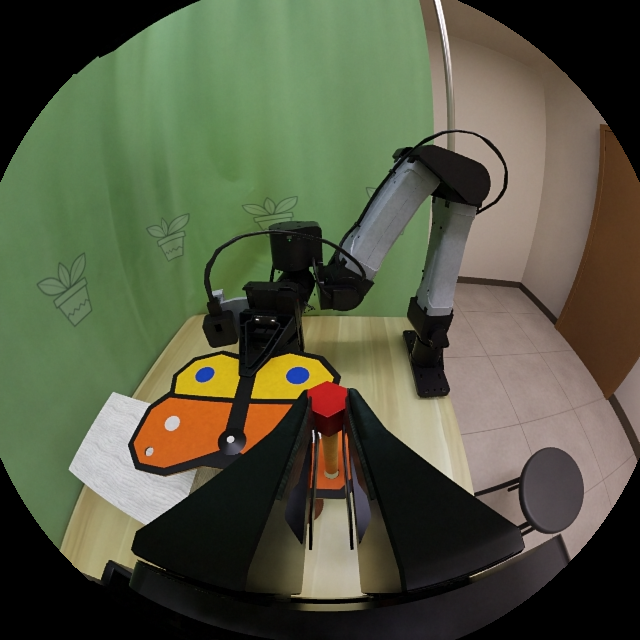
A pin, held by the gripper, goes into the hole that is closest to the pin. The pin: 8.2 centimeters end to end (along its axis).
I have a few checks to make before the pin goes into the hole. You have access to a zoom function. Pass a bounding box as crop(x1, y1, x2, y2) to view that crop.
crop(280, 410, 380, 510)
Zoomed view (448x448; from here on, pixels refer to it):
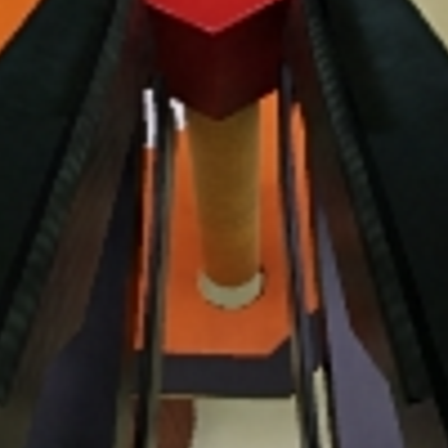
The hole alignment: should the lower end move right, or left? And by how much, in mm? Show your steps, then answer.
Lower end at (231, 266), hole at (230, 279)
Gap along the axis ≈ 11.4 mm
Pushed straight in, it lands at (231, 289)
Its miss has a component of 0.8 px right
Scale that way ≈ 6.6 px/mm
Offset = 0.8 / 6.6 = 0.1 mm
Final answer: Left, 0.1 mm
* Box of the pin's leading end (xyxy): [203, 241, 259, 291]
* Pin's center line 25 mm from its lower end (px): (227, 204)
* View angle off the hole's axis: 18°
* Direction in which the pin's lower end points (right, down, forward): [0.06, 0.81, 0.58]
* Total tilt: 1°
